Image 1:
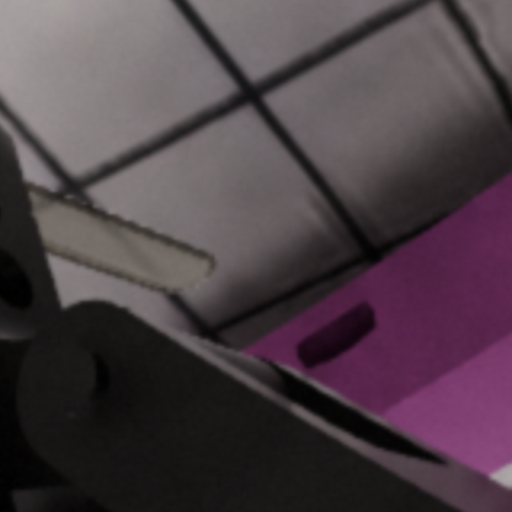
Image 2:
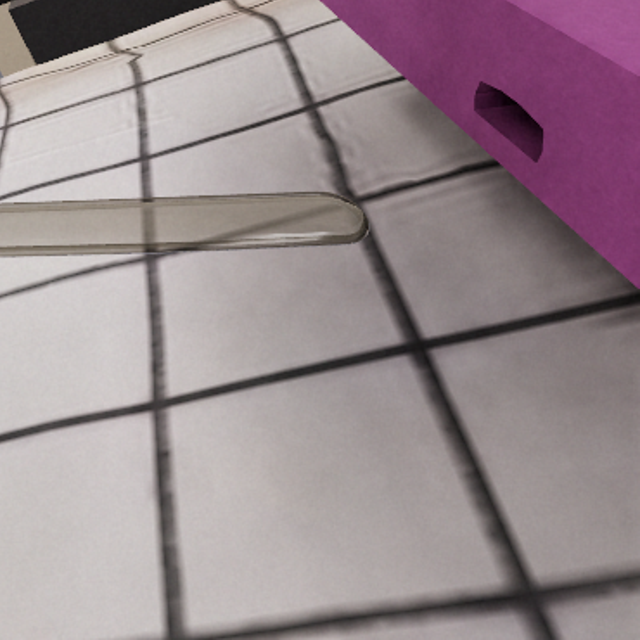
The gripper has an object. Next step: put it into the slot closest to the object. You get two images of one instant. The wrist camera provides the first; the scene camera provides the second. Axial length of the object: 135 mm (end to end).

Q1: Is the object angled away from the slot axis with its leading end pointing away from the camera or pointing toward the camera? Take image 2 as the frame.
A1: away

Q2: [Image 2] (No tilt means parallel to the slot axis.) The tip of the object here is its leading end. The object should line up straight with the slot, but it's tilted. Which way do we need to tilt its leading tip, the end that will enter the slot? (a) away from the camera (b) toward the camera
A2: b

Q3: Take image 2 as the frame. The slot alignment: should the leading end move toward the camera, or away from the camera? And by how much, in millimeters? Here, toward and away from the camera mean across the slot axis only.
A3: away, 0.7 mm

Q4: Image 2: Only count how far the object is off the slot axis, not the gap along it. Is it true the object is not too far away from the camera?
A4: Yes

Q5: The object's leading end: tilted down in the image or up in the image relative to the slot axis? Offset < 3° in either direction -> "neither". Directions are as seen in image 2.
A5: down

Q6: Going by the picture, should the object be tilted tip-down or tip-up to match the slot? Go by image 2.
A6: tip-up
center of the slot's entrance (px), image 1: (336, 337)
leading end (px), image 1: (202, 280)
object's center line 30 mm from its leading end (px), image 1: (73, 231)
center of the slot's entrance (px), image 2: (507, 117)
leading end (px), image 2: (365, 214)
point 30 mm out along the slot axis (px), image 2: (297, 145)
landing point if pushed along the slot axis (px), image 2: (528, 191)
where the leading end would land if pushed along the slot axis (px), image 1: (287, 320)
